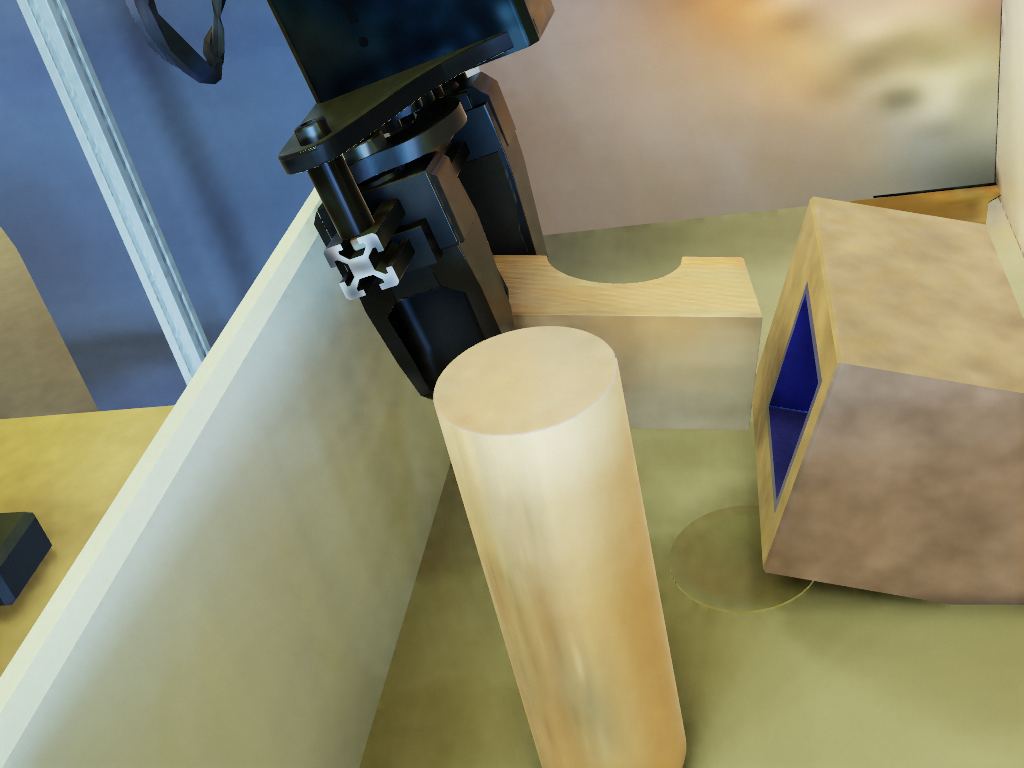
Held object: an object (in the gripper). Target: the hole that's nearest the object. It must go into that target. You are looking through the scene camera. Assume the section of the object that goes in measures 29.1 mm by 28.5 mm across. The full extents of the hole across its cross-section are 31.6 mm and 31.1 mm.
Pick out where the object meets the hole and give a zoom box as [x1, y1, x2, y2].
[430, 140, 970, 680]
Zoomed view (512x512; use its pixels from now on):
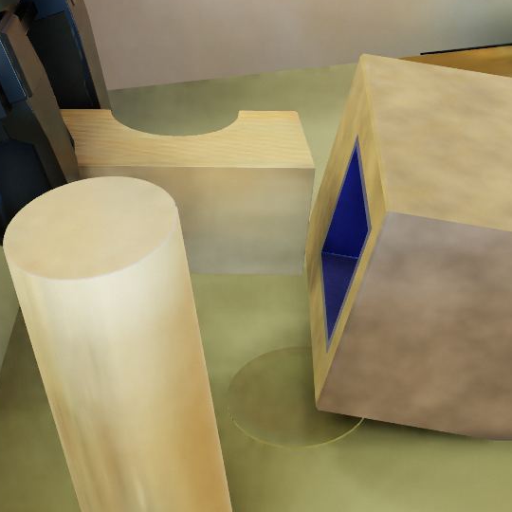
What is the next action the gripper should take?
Swing the object's rear end 9° toward the top of the picture, pivoting on its leading end. Roll it 6° clockwise, as seen from its rear end. Move the object 9.9 mm toward the bottom of the picture and 18.8 mm to the near side. Then guide it straight in.
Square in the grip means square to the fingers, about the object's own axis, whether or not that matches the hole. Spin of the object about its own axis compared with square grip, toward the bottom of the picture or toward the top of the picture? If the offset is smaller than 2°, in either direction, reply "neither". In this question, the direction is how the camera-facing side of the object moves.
neither
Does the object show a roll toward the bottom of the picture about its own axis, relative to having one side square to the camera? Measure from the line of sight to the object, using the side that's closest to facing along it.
yes
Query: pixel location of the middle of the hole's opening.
(342, 242)
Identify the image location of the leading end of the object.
(300, 191)
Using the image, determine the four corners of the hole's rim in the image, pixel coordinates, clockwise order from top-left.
(356, 145), (368, 230), (328, 342), (321, 252)
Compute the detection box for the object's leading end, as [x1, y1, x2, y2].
[286, 110, 316, 275]
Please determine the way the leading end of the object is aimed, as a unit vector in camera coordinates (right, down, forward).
[1.00, 0.01, -0.03]
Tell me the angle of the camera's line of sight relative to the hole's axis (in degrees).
78
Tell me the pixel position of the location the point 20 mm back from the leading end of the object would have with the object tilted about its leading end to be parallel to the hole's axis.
(216, 177)
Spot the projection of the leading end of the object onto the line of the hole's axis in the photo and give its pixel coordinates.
(306, 236)
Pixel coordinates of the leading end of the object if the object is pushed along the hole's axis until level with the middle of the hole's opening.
(333, 197)
